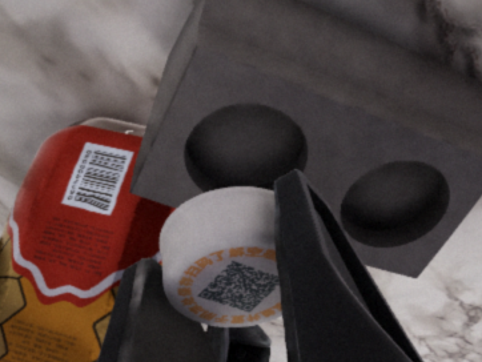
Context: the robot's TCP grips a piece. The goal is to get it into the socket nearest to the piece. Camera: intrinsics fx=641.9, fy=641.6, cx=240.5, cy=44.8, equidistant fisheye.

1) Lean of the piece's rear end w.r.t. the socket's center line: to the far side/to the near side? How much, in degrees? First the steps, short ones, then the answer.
If it were straight, the piece would be seen about 43° from end-on
It's seen about 48° from end-on
Its rear end leans 48 - 43 = 5° to the far side, so its leading end points to the near side
=> far side, 5°
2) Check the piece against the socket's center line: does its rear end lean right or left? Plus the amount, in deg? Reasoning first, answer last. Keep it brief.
Leading end at (235, 239)
10 mm back along its center line: (239, 277)
If it were straight, that would be at (236, 274)
The difference has a component of 3.4 px right
At about 5.22 px/mm, that's 3.4 / 5.22 = 0.7 mm
Its rear end leans asin(0.7 / 10) = 4° that way, so its leading end points left
=> right, 4°
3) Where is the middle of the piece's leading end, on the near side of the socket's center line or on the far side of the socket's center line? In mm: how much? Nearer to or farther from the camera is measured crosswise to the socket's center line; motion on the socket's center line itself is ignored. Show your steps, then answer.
Leading end at (235, 239), socket at (246, 156)
Gap along the axis ≈ 35.7 mm
Pushed straight in, it lands at (231, 142)
Its miss has a component of 15.0 px to the near side
Scale that way ≈ 3.26 px/mm
Offset = 15.0 / 3.26 = 4.6 mm
=> near side, 4.6 mm
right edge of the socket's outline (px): (307, 153)
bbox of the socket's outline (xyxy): [184, 103, 307, 204]
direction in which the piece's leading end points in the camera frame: [-0.10, -0.51, 0.85]
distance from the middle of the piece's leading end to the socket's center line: 5.8 mm
